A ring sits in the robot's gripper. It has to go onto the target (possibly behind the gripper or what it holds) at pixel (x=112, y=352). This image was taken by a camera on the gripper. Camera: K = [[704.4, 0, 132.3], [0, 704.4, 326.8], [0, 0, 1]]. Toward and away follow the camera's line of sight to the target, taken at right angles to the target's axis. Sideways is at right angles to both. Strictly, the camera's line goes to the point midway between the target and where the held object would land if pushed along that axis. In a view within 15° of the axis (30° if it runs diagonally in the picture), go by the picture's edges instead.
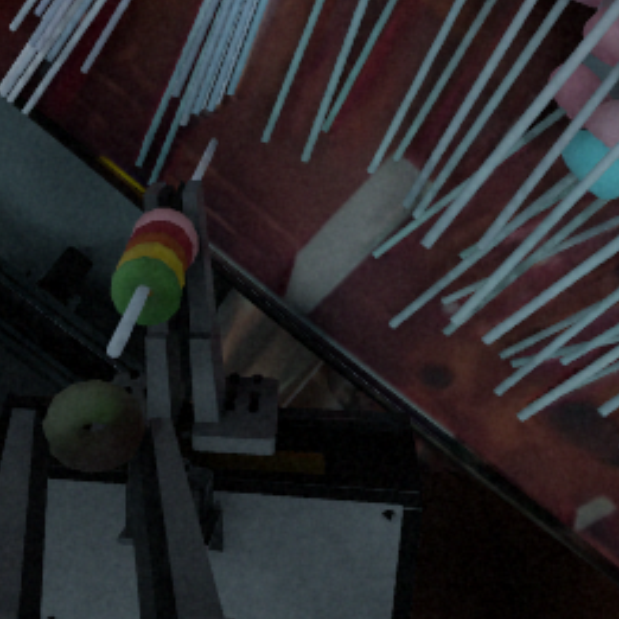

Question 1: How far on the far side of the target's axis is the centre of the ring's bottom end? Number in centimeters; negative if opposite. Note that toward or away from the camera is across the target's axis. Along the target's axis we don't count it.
-0.09

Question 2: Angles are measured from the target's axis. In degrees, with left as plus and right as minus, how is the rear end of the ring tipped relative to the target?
-17.0°

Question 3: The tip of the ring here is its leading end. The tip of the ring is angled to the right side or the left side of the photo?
It is angled to the left side.
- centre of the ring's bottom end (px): [93, 413]
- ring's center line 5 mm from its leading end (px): [94, 431]
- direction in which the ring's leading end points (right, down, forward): [-0.06, -0.53, 0.85]
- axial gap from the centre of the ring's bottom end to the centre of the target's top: 2.23 cm
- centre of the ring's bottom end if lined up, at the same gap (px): [82, 411]
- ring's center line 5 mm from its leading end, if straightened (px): [85, 429]
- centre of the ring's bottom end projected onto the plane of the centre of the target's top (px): [123, 353]
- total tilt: 17.4°
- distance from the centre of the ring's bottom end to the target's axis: 0.22 cm
